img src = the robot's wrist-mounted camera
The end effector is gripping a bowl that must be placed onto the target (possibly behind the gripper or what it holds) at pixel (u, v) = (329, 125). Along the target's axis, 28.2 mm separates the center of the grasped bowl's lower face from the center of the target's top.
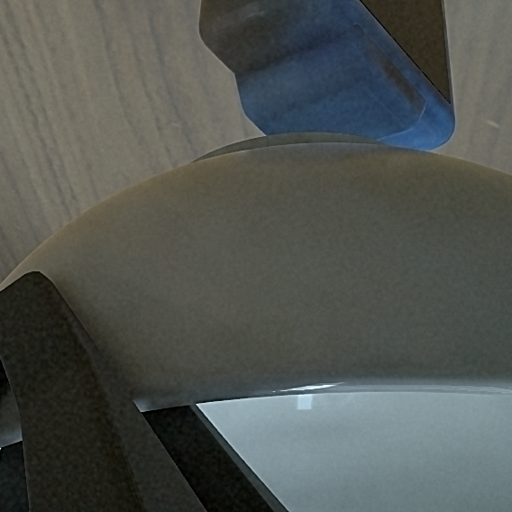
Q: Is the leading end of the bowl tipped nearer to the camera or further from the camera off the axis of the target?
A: nearer
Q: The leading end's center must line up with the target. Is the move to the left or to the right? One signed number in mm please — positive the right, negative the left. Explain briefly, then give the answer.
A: Leading end at [294, 209], target at [329, 125]
Gap along the axis ≈ 28.2 mm
Pushed straight on, it lands at [298, 100]
Its miss has a component of 31.5 px to the left
Scale that way ≈ 4.68 px/mm
Offset = 31.5 / 4.68 = 6.7 mm
So: 6.7
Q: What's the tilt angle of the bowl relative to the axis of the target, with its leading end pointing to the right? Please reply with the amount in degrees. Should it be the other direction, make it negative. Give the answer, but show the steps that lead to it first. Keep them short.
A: Leading end at [294, 209]
50 mm back along its center line: [321, 463]
If it were straight, that would be at [287, 455]
The difference has a component of 34.2 px to the right
At about 6.0 px/mm, that's 34.2 / 6.0 = 5.7 mm
Its rear end leans asin(5.7 / 50) = 7° that way, so its leading end points to the left
So: -7
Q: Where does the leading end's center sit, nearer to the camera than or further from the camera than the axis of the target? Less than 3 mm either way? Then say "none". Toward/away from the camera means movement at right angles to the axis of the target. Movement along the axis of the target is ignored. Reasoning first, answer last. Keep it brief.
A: Leading end at [294, 209], target at [329, 125]
Gap along the axis ≈ 28.2 mm
Pushed straight on, it lands at [298, 100]
Its miss has a component of 24.4 px nearer to the camera
Scale that way ≈ 2.87 px/mm
Offset = 24.4 / 2.87 = 8.5 mm
So: nearer
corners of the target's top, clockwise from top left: [244, 119], [364, 75], [416, 132], [297, 170]
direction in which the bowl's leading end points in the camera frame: [0.03, -0.78, 0.62]
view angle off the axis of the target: 52°
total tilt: 8°
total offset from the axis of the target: 10.8 mm
